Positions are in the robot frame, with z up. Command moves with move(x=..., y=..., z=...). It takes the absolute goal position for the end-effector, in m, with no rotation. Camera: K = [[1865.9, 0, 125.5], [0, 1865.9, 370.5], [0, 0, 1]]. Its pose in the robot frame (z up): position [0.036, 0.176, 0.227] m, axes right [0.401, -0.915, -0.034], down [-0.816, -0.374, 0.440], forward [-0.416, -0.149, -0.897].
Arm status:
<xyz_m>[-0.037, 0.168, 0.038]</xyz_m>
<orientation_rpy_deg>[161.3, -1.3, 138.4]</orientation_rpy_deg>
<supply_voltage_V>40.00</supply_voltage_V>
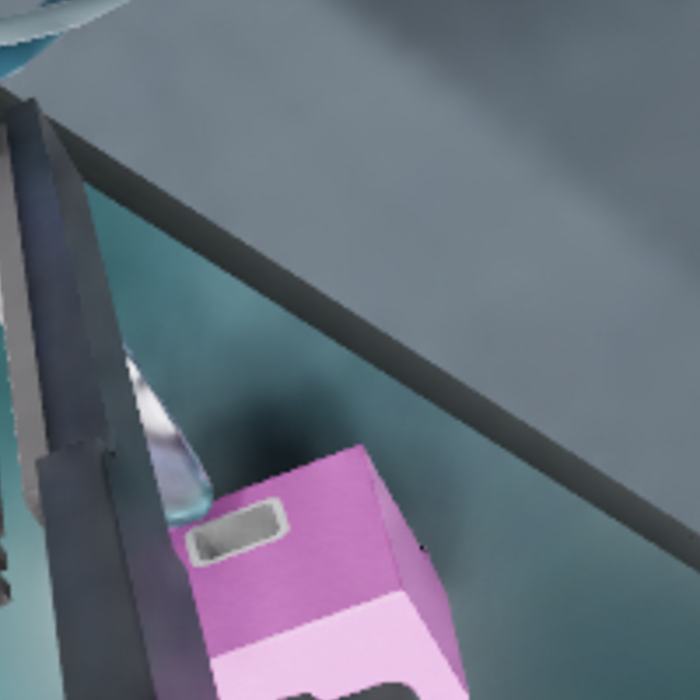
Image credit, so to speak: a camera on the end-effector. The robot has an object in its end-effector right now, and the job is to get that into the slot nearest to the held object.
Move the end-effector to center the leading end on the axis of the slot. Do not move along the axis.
move(x=-0.034, y=0.163, z=0.042)
